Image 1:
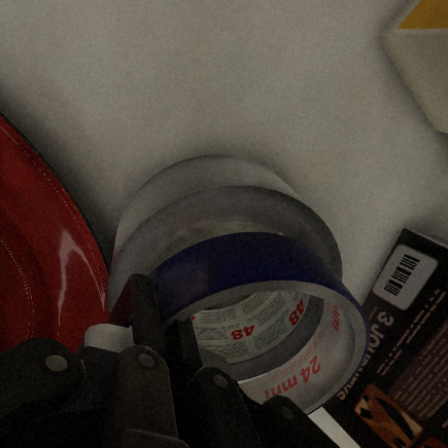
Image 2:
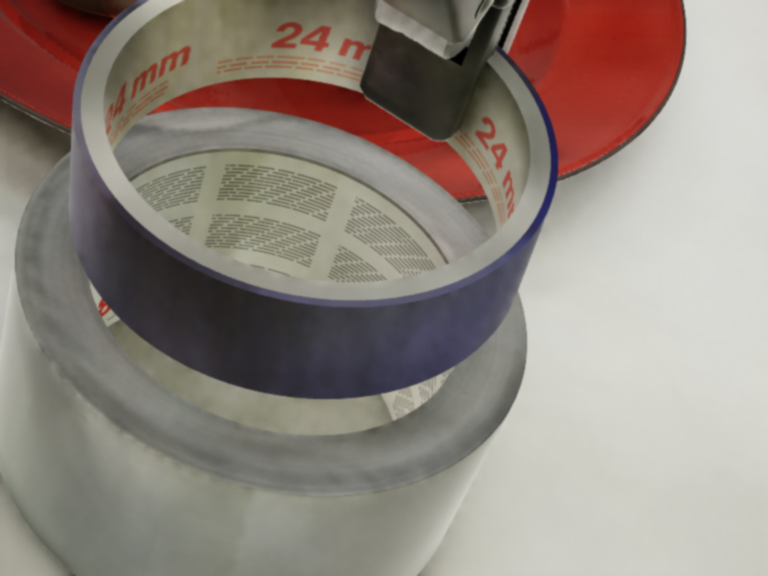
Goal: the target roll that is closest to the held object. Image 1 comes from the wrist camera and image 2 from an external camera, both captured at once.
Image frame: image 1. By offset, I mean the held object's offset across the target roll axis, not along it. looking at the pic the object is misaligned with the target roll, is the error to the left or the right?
to the left
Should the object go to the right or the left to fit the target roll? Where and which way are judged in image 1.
It should go to the right.
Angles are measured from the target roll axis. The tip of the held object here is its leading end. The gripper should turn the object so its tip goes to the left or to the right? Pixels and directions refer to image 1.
So the tip goes to the right.
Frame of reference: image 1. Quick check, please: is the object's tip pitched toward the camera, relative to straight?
Yes
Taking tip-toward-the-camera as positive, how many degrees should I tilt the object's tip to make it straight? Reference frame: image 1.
-7 degrees
